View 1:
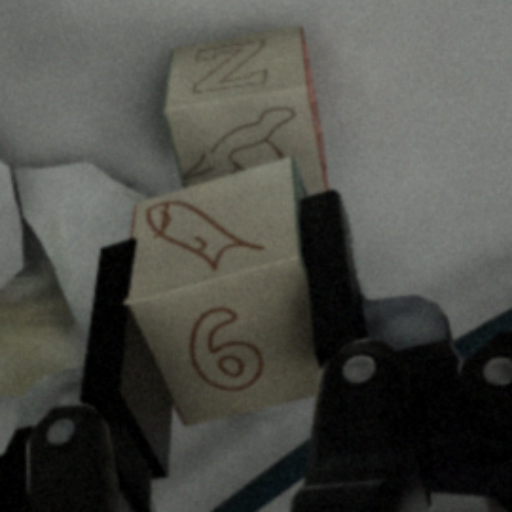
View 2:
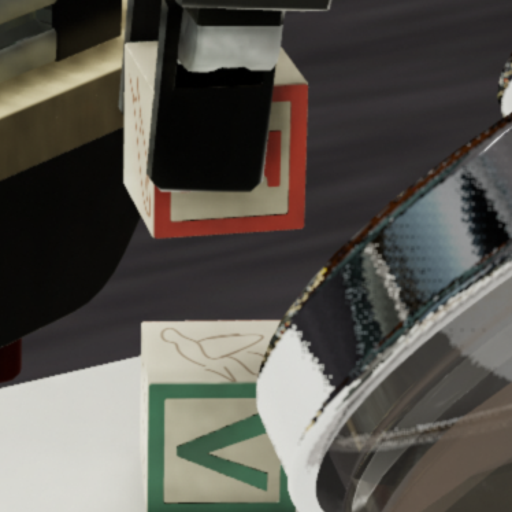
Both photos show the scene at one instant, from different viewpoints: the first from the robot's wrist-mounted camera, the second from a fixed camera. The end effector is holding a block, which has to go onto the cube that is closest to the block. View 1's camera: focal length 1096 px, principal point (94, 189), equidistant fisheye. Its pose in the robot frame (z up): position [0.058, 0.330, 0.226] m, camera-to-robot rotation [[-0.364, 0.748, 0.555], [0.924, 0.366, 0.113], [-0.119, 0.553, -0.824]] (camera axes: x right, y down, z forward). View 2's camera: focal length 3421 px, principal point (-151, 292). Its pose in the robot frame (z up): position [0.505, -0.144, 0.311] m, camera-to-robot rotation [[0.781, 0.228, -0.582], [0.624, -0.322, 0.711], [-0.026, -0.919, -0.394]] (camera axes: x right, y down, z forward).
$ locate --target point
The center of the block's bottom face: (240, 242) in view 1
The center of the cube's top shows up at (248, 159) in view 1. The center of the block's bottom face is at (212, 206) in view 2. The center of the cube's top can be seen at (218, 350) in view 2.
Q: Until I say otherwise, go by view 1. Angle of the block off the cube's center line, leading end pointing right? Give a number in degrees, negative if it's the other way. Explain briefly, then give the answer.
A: Leading end at (240, 242)
20 mm back along its center line: (239, 311)
If it were straight, that would be at (238, 311)
The difference has a component of 1.2 px right
At about 5.84 px/mm, that's 1.2 / 5.84 = 0.2 mm
Its tail end leans asin(0.2 / 20) = 1° that way, so its leading end points left
=> -1
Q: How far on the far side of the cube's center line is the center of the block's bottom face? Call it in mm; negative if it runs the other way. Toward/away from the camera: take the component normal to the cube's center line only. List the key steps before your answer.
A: View 1: leading end at (240, 242), cube at (248, 159)
View 2: leading end at (212, 206), cube at (218, 350)
Let g be the gap along the axis, d the offset away from view 1's camera, and s the offset to the right in view 1
s ≈ -1.6 mm
In view 1 it looks 15.3 mm out along the axis: 0.53 g + 0.85 d + 0.01 s = 15.3
In view 2 it looks 28.1 mm out along the axis: 0.91 g - 0.05 d + 0.41 s = 28.1
Solving: g = 31.5 mm, d = -1.6 mm
=> -1.6
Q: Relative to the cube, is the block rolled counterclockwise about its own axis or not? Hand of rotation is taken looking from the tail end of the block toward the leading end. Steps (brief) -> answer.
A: Across its leading end, its midline runs from (163, 263) to (318, 219)
Matched to the cube, that would run from (160, 254) to (321, 229)
So it's rolled about 9° counterclockwise
=> yes
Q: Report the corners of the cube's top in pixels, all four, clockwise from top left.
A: (161, 110), (309, 85), (331, 206), (192, 227)
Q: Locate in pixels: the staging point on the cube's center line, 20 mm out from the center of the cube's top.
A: (248, 214)
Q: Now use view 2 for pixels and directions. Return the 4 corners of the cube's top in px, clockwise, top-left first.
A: (140, 320), (287, 318), (300, 382), (146, 383)
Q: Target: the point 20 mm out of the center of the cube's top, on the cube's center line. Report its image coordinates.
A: (220, 257)
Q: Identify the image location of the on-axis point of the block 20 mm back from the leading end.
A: (213, 109)
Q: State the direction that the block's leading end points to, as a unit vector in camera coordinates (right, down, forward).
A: [0.02, 0.92, 0.38]
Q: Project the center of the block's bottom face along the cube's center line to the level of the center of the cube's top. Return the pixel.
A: (209, 353)
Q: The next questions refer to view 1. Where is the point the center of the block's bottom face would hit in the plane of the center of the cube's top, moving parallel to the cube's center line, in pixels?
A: (241, 153)
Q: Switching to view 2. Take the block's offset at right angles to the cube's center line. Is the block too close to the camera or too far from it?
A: Too close
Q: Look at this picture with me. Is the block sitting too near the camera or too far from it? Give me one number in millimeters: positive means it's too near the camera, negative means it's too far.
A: +1.4 mm
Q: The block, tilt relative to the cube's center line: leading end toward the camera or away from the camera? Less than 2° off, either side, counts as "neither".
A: neither
